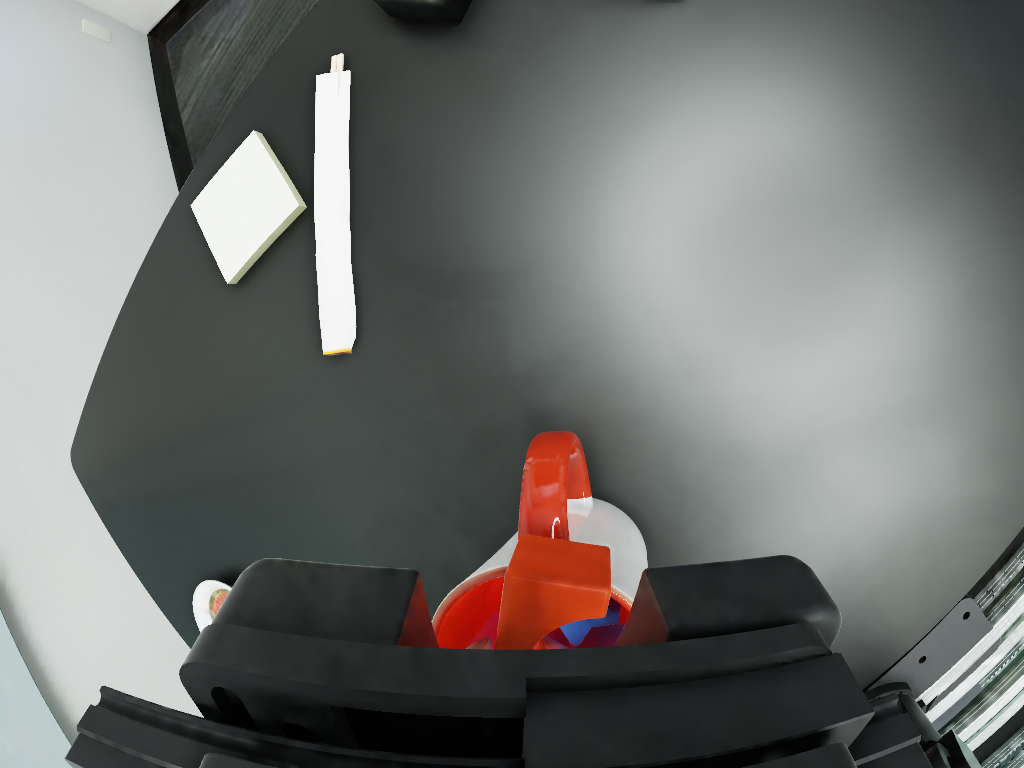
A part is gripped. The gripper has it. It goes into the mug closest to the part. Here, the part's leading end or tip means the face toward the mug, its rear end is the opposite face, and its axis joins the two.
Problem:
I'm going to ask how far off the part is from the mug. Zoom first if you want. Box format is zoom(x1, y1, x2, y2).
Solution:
zoom(180, 168, 780, 768)
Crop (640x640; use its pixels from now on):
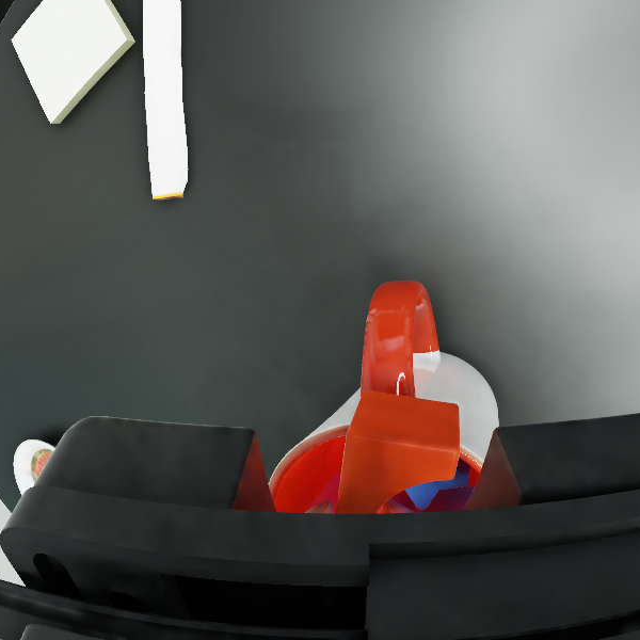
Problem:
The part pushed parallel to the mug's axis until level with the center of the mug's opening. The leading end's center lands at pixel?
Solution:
(398, 475)
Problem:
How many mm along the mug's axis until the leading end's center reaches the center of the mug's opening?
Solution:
2.0 mm
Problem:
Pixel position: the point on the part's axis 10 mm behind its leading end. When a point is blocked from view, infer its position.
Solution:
(393, 495)
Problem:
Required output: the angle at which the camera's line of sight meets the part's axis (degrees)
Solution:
32°
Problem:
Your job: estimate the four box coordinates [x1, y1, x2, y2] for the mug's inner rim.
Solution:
[272, 432, 508, 620]
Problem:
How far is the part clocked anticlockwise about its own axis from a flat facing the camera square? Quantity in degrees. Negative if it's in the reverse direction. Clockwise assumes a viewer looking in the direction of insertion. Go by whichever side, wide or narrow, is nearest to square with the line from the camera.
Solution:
0
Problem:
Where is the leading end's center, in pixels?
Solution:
(397, 478)
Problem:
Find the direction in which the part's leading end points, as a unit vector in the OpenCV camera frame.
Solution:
[0.17, -0.11, 0.98]
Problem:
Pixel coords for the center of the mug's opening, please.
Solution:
(385, 538)
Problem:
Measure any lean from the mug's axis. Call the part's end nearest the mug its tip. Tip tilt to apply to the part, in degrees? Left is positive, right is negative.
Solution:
-5°
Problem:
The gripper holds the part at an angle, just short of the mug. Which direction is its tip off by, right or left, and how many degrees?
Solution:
Left, 5 degrees
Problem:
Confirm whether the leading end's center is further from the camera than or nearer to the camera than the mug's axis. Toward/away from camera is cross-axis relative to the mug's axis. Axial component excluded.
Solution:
nearer
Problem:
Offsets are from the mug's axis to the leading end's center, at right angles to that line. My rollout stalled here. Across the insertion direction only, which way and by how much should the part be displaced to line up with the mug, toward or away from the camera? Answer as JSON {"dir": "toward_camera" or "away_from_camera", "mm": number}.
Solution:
{"dir": "away_from_camera", "mm": 26.6}
